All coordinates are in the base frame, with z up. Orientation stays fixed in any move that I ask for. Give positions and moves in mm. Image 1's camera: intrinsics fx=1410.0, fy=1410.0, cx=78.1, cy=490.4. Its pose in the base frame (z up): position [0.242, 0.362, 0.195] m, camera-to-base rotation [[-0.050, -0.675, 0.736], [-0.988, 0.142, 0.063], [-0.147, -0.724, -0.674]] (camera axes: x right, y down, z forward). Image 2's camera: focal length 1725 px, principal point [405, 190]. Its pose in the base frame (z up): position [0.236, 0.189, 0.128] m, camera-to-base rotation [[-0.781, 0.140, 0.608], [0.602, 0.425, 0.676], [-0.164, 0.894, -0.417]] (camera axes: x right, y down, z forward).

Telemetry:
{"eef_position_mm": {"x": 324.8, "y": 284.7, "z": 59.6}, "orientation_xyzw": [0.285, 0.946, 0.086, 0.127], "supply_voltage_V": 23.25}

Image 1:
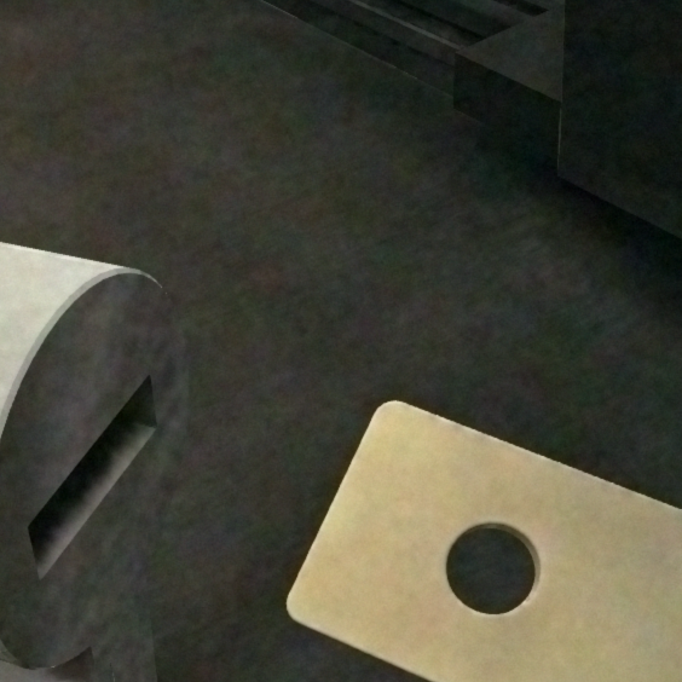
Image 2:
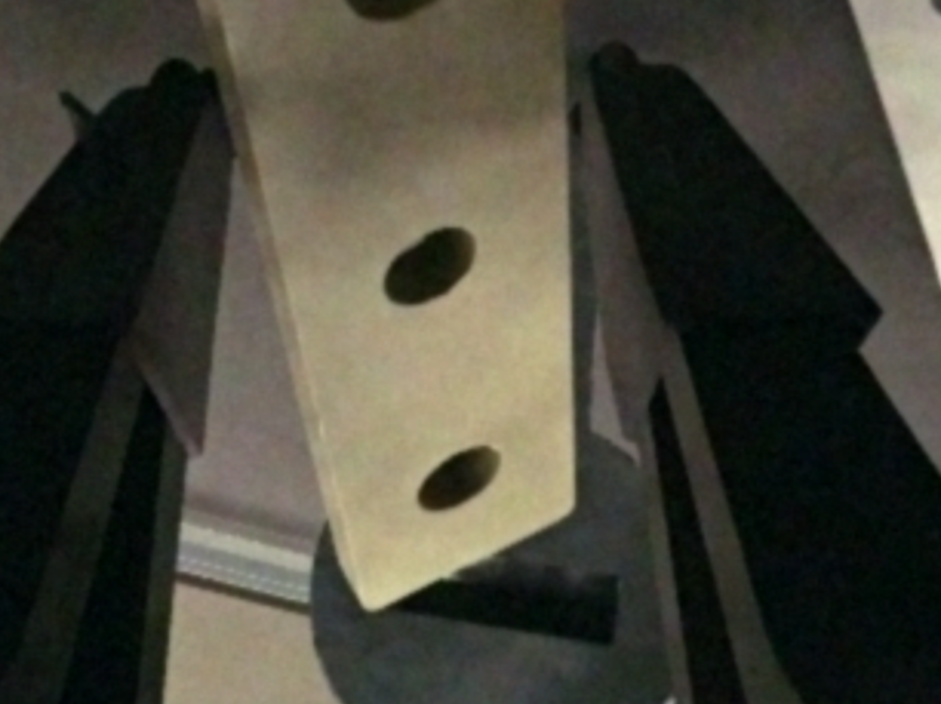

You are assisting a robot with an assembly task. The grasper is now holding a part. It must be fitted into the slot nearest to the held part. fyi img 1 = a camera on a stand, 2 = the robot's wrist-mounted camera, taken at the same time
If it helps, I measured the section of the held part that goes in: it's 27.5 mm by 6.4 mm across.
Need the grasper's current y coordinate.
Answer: 284.7
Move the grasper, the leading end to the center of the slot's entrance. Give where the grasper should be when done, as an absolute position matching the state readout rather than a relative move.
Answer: {"x": 337.6, "y": 311.0, "z": 58.3}
